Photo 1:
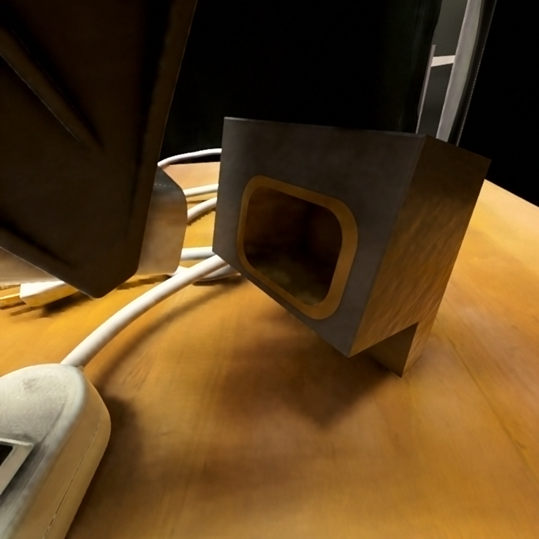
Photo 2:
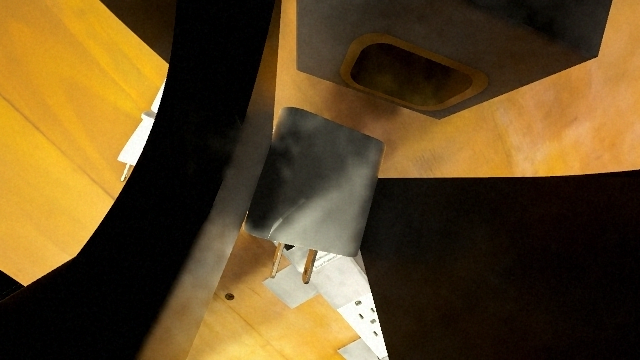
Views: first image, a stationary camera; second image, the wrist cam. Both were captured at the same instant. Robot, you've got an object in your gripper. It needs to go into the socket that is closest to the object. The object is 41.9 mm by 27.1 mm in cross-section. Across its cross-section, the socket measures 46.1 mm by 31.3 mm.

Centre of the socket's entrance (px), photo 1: [283, 242]
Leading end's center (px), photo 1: [159, 213]
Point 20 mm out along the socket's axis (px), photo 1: [232, 246]
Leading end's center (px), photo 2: [330, 134]
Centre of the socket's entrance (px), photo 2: [405, 80]
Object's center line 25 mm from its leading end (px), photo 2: [312, 195]
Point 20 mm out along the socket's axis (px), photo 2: [392, 125]
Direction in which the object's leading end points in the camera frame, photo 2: [0.28, -0.96, 0.09]
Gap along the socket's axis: 33 mm
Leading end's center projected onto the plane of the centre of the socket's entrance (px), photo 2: [352, 56]
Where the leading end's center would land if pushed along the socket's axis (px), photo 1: [243, 213]
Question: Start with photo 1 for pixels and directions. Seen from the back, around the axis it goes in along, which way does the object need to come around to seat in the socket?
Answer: Counterclockwise
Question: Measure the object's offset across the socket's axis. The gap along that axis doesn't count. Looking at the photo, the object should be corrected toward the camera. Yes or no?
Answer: Yes
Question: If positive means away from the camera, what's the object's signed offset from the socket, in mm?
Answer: +23 mm
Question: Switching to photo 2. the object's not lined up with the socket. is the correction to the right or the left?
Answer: to the right
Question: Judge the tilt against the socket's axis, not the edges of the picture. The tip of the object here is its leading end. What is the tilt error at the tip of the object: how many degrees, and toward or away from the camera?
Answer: 4° away from the camera
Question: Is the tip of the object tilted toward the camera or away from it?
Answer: away
